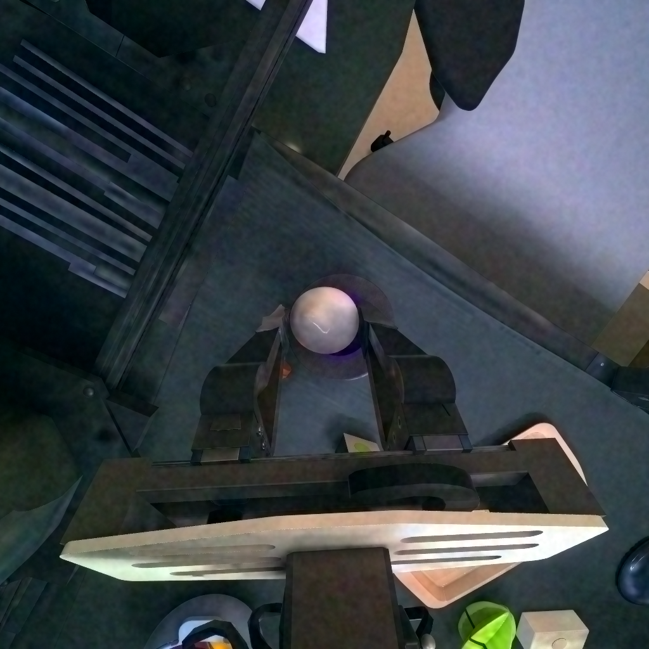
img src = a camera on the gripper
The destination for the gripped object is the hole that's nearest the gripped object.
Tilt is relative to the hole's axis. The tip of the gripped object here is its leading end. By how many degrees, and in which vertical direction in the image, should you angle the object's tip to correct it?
7° down
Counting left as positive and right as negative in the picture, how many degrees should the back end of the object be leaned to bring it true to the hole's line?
-8°
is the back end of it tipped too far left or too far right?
left
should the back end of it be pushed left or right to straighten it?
right
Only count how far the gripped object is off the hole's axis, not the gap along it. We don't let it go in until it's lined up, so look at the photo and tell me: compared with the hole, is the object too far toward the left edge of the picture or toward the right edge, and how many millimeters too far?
Toward the left edge, 4.6 mm
